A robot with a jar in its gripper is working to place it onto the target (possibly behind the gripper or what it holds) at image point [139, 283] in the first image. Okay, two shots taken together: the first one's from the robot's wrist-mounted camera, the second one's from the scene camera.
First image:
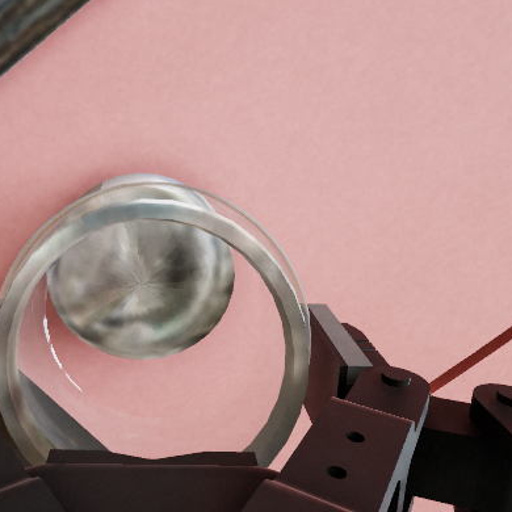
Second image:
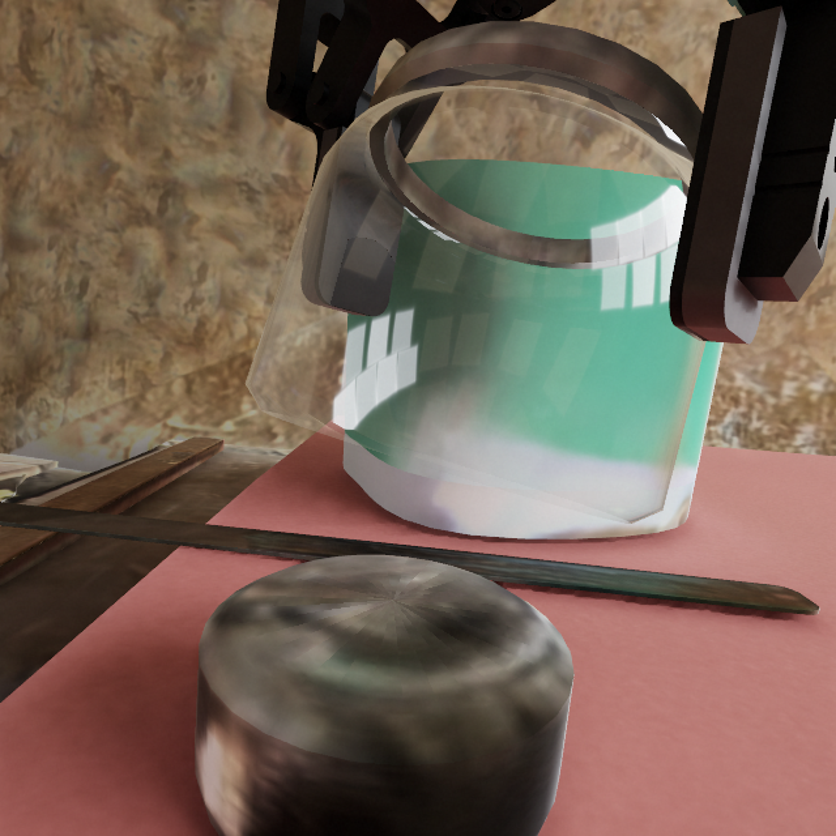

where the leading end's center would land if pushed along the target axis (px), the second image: (427, 607)

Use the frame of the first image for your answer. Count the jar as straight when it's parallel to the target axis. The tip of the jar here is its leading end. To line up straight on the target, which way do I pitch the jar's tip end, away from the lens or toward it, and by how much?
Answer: Toward the lens, 18°

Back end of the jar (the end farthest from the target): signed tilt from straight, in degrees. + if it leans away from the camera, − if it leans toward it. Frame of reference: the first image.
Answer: -18°
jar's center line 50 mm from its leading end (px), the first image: (151, 347)
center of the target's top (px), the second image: (393, 601)
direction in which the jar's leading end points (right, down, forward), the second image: [-0.29, 0.95, -0.10]
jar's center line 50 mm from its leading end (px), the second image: (515, 223)
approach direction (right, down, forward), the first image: [0.00, -0.33, 0.95]
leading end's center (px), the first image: (154, 310)
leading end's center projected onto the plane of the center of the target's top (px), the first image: (155, 275)
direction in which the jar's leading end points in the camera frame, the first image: [0.00, -0.02, 1.00]
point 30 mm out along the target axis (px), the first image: (135, 323)

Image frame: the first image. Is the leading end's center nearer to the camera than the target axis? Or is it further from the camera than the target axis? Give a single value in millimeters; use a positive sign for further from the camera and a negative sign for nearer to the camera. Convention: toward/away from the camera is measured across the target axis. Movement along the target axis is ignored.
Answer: -3.8

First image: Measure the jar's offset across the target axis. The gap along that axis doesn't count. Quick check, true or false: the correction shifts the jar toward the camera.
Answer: False
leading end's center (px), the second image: (441, 467)

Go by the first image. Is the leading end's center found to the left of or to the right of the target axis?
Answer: right

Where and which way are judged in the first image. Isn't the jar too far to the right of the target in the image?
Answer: Yes

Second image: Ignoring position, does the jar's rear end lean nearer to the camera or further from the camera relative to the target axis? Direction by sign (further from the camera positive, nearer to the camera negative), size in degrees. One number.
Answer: 14
